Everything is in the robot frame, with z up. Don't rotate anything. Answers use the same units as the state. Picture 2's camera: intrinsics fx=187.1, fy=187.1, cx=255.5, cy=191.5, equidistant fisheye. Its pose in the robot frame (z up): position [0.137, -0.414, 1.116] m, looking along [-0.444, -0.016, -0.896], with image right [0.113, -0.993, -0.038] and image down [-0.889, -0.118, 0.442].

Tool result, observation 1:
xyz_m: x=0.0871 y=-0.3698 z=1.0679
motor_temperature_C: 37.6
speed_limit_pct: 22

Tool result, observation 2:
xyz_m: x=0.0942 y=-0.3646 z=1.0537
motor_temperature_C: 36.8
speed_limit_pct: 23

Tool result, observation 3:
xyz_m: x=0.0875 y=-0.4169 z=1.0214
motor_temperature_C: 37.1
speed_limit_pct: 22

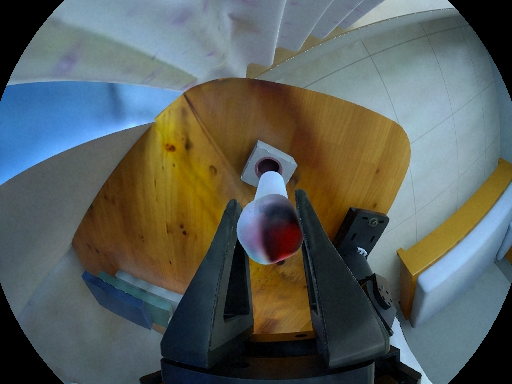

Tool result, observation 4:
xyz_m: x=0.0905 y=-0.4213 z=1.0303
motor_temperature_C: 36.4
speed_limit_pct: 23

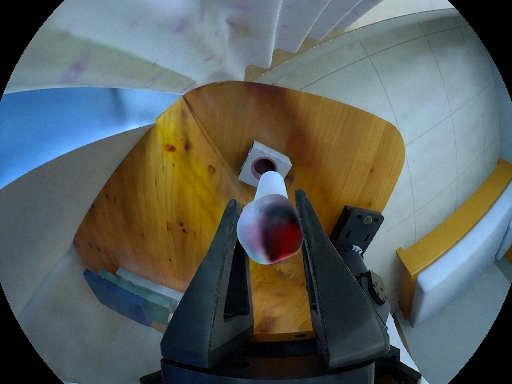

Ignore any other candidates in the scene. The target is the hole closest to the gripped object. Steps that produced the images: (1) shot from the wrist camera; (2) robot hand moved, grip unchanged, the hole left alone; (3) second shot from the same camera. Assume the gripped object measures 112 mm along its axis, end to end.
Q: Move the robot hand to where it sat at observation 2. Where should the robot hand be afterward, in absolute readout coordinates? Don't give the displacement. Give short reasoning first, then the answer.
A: Now at x=0.0905 y=-0.4213 z=1.0303
Move by x=0.0037 y=0.0567 z=0.0234
x: 0.0905 + 0.0037 = 0.0942
y: -0.4213 + 0.0567 = -0.3646
z: 1.0303 + 0.0234 = 1.0537
So: x=0.0942 y=-0.3646 z=1.0537

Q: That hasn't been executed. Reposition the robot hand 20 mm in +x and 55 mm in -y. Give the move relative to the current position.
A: x=0.0200 y=-0.0550 z=0.0000
